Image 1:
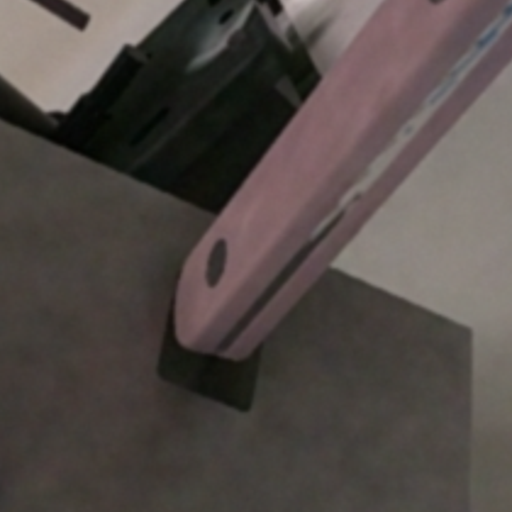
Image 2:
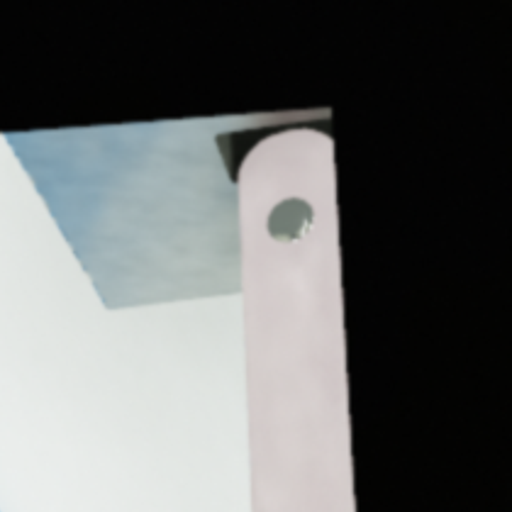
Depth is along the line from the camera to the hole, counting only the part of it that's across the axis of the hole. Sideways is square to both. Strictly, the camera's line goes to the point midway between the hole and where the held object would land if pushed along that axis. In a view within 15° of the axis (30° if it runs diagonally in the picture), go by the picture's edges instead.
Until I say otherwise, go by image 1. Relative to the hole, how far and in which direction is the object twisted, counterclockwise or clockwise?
It's twisted 12° counterclockwise.

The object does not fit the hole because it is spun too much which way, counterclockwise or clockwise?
counterclockwise

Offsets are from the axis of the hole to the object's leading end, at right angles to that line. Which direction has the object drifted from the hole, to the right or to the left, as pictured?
It has drifted to the left.
